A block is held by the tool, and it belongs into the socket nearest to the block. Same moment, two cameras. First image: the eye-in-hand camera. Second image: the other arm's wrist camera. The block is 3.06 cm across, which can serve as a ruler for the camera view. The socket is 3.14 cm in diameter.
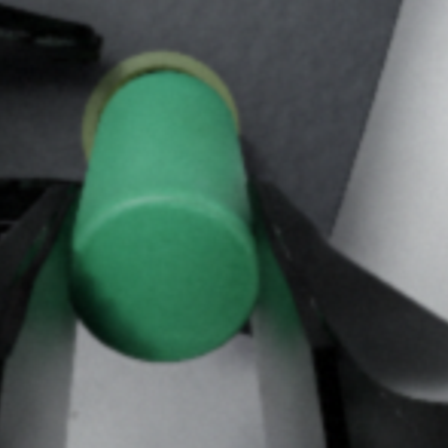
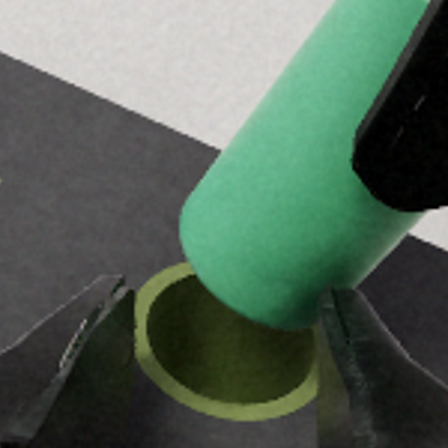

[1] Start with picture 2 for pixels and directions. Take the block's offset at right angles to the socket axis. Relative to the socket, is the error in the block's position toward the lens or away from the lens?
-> Away from the lens
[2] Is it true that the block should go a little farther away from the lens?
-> No
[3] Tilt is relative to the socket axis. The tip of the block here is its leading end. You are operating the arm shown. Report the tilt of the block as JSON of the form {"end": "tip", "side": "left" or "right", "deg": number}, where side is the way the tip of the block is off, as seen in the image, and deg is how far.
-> {"end": "tip", "side": "left", "deg": 18}
